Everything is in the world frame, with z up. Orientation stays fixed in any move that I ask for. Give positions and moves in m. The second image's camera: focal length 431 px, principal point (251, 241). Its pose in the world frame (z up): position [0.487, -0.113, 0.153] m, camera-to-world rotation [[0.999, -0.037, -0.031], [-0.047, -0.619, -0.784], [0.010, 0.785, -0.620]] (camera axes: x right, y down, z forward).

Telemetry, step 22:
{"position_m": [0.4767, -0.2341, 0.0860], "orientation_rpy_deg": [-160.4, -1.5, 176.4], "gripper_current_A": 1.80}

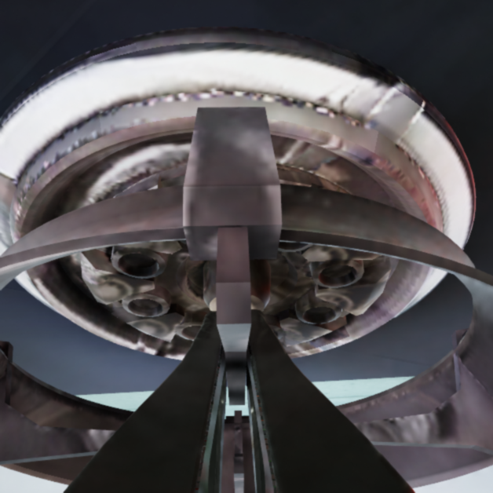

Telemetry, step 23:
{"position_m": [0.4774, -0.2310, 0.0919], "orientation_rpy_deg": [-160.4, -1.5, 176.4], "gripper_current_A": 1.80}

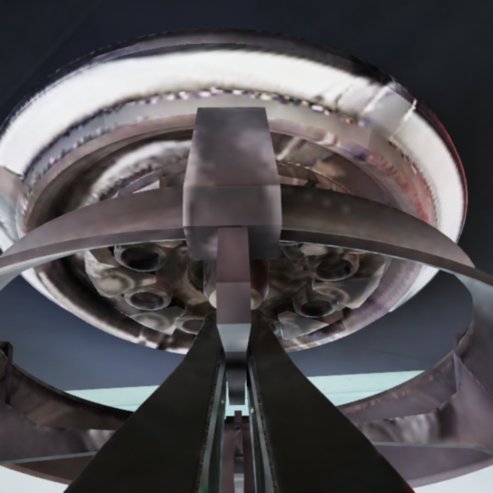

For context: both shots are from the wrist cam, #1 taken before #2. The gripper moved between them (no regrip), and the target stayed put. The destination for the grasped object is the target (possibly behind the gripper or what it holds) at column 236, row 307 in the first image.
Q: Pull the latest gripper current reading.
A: 1.80 A

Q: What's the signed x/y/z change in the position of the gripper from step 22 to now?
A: [0.0007, 0.0031, 0.0059]
